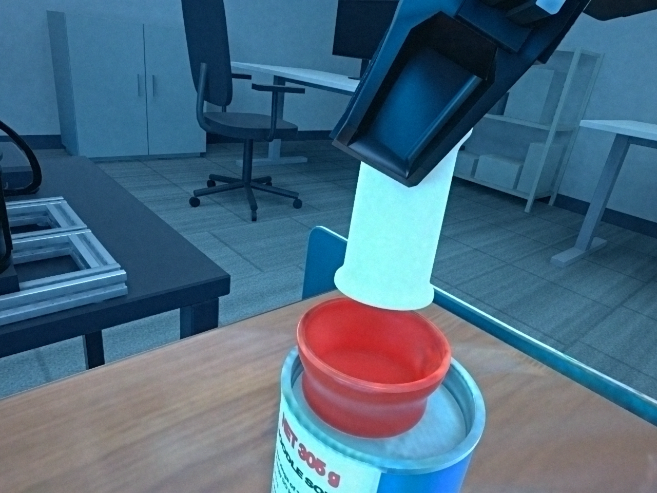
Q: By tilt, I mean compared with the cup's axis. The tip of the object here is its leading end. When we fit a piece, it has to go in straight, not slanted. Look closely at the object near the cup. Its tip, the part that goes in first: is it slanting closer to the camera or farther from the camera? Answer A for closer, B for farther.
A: A

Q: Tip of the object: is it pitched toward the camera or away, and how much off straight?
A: Toward, 6°
